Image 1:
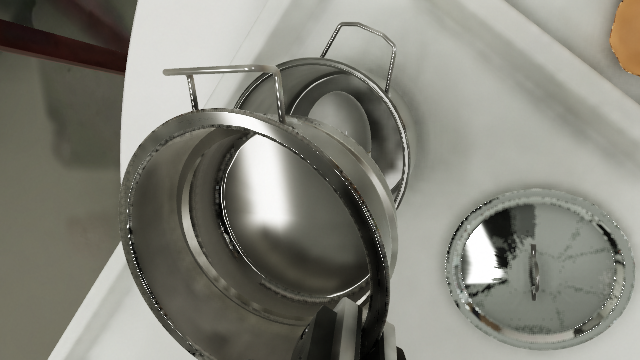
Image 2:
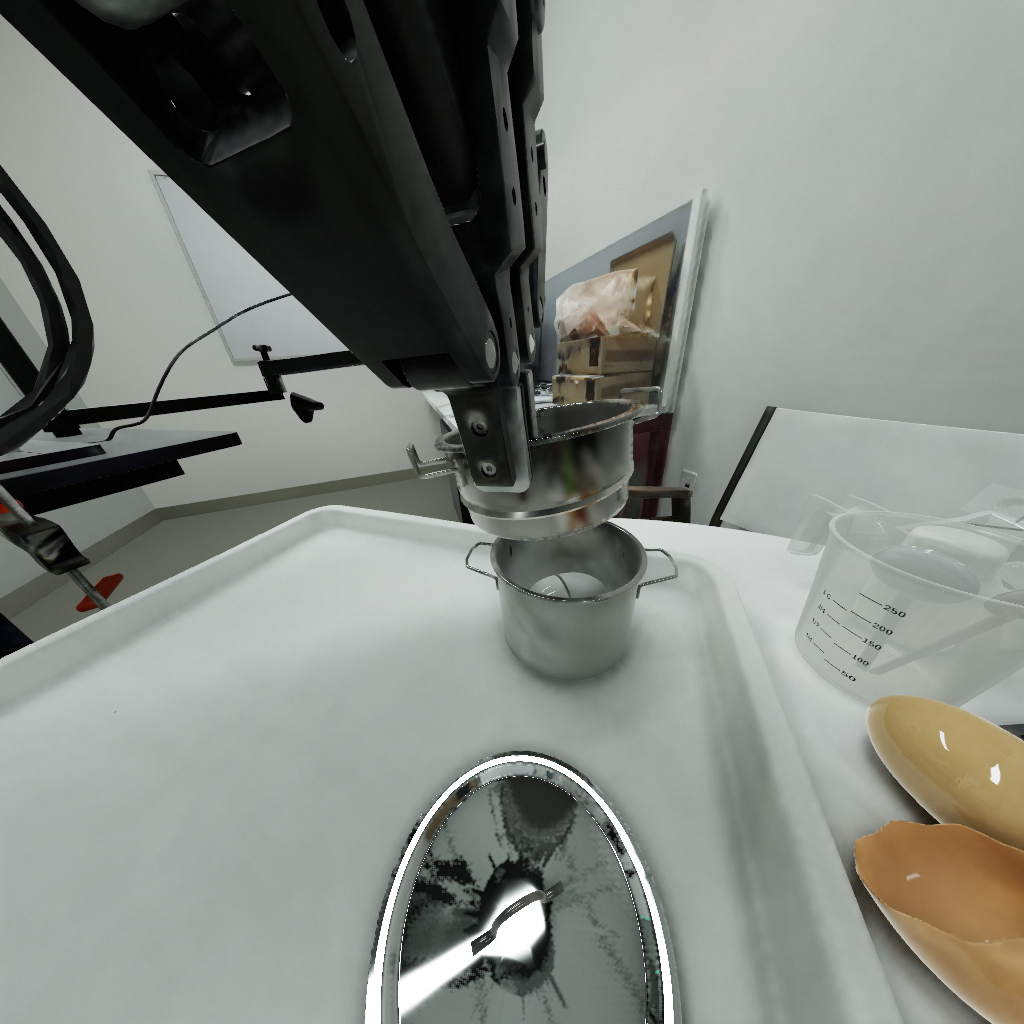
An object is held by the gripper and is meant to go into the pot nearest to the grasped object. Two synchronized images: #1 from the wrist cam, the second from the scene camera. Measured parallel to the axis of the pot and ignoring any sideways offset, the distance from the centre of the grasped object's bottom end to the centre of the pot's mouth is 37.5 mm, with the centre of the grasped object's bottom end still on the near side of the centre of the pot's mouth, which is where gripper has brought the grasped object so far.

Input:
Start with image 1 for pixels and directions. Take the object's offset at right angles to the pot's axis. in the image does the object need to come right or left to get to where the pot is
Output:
left
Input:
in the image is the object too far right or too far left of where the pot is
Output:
too far right
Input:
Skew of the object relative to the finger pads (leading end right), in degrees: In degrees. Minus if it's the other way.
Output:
14.0
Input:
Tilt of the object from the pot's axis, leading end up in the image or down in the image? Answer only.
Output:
up
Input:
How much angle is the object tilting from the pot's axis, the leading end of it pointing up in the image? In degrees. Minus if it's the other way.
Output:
5.9
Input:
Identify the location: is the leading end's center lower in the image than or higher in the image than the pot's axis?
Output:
lower
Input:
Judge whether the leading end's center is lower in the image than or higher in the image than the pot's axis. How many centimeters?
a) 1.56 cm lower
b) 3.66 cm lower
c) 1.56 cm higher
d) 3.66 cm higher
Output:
a
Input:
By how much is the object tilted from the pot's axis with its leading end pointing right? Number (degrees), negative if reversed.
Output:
4.8
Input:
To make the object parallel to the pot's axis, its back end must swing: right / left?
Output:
right
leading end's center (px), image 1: (300, 213)
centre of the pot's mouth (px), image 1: (310, 159)
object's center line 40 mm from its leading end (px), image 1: (248, 258)
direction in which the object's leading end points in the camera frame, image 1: [0.38, -0.30, 0.87]
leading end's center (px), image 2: (547, 504)
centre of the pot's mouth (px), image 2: (565, 547)
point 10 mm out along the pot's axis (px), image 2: (565, 534)
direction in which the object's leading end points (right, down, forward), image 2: [0.19, 0.90, 0.40]
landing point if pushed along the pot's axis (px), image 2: (547, 560)
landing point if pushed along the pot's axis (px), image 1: (326, 192)
